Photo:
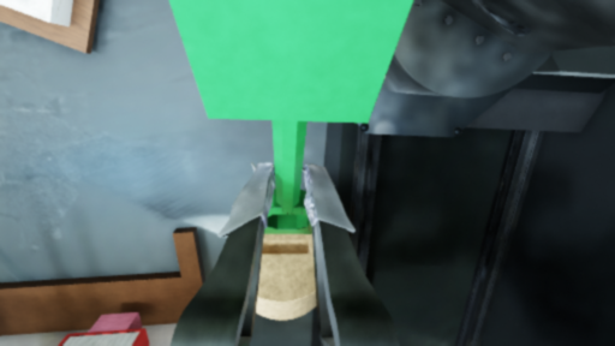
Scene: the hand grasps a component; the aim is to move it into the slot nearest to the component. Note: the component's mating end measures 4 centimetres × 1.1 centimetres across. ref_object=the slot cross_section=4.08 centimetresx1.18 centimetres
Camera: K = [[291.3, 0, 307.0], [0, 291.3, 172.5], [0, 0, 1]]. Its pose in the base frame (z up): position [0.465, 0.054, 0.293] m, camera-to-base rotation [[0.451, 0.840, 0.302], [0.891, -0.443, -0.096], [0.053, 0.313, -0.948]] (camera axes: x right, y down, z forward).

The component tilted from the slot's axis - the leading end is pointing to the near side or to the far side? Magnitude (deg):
11° to the far side

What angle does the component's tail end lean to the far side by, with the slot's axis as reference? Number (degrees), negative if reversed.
-11

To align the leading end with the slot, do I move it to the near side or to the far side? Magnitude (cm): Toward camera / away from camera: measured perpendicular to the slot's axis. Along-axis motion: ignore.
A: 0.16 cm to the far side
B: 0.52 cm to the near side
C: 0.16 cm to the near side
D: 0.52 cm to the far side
D

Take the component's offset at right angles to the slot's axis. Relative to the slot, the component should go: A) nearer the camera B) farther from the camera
B

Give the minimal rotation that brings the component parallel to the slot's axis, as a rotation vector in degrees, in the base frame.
[-5, -10, 0]

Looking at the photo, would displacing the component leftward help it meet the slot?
Yes

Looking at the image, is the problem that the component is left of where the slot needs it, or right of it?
It's right of it.

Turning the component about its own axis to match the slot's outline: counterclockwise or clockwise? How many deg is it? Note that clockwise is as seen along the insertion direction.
0°

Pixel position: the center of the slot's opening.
(283, 246)

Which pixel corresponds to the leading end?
(287, 226)

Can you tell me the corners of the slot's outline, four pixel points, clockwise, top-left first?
(257, 240), (309, 239), (310, 253), (256, 254)

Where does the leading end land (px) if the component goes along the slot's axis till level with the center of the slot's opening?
(287, 253)

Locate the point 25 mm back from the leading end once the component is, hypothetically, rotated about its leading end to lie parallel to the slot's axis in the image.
(287, 204)
